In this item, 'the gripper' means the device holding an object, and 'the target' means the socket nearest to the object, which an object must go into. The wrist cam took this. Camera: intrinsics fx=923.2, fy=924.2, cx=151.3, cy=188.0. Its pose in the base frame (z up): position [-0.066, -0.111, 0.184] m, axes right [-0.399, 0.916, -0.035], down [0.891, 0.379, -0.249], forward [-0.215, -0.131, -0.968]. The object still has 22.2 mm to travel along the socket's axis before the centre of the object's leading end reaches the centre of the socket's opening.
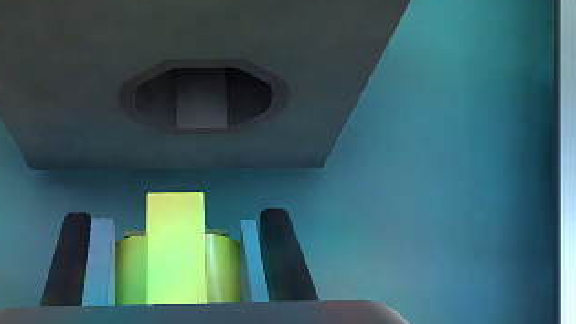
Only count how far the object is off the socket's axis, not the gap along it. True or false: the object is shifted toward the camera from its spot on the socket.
True
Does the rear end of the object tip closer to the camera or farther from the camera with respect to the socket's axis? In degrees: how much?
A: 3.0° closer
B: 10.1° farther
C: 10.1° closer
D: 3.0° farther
C
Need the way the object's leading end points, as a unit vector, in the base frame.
[-0.90, -0.40, -0.18]
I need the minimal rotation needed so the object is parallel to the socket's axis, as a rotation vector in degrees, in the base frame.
[-4, 9, -1]
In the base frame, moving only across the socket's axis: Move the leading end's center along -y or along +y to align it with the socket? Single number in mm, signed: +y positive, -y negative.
+4
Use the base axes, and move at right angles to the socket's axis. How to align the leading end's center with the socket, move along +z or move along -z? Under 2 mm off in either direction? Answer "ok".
-z
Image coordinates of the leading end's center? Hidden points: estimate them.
(176, 225)
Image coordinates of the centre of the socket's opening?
(203, 100)
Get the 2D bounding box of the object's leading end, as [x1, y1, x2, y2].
[146, 190, 204, 255]
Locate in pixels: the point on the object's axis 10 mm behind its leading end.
(177, 289)
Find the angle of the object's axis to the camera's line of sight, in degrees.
67.8
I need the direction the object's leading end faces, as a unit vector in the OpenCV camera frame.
[0.00, -0.91, 0.42]
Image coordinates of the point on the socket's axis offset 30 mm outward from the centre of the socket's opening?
(205, 283)
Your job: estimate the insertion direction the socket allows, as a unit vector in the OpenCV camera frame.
[0.00, -0.97, 0.25]
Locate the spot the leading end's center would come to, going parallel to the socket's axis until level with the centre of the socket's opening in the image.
(175, 87)
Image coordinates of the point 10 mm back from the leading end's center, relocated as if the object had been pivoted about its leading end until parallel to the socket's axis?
(176, 292)
